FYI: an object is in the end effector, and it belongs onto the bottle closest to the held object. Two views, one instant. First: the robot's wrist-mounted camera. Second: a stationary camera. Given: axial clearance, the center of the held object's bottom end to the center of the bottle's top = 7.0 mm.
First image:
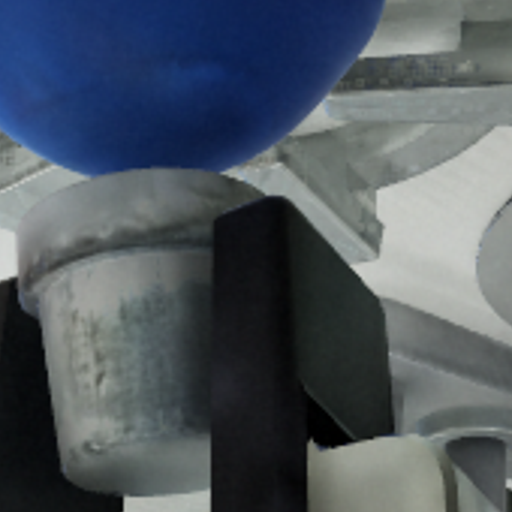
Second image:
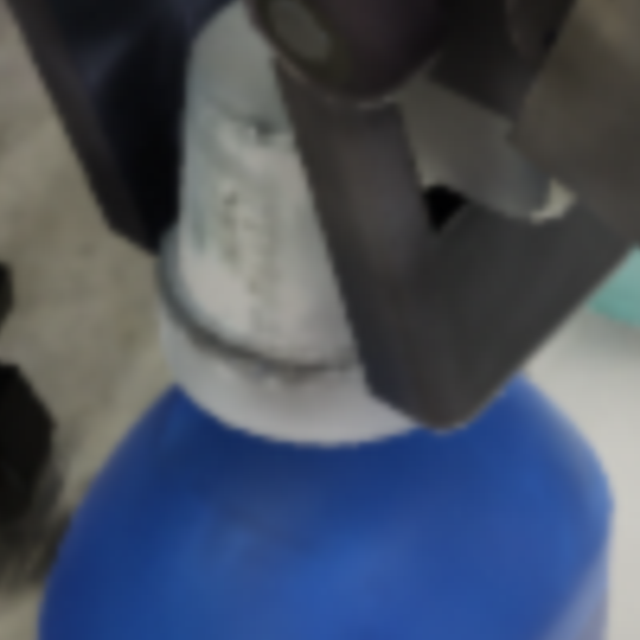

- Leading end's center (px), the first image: [146, 227]
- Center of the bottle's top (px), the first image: [102, 145]
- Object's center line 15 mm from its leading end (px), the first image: [159, 372]
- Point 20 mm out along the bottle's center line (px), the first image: [82, 335]
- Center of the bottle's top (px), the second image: [306, 446]
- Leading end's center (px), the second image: [332, 328]
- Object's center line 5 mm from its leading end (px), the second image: [331, 276]
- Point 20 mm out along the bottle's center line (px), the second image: [309, 267]
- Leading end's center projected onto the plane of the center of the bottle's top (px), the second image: [330, 388]
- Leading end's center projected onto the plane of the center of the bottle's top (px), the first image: [152, 164]

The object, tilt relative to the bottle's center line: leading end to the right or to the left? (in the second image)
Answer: Right

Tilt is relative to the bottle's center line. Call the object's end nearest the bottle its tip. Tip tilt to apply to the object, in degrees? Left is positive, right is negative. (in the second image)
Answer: +2°

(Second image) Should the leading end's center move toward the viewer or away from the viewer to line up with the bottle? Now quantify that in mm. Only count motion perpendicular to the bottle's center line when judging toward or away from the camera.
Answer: 5.6 mm toward

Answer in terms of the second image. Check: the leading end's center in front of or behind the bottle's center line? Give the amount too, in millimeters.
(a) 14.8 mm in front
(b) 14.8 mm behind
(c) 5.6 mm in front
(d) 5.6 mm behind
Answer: d

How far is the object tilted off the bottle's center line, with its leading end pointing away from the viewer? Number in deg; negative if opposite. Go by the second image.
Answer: -9

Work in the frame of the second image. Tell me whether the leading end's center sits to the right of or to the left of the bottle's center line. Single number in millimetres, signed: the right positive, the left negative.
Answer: +1.7

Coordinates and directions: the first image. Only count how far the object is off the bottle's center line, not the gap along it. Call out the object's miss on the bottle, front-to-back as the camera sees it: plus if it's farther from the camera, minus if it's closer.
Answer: +2.9 mm

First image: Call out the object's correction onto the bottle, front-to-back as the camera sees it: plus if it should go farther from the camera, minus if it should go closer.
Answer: -2.9 mm

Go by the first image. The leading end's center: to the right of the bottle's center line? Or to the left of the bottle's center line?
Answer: Right
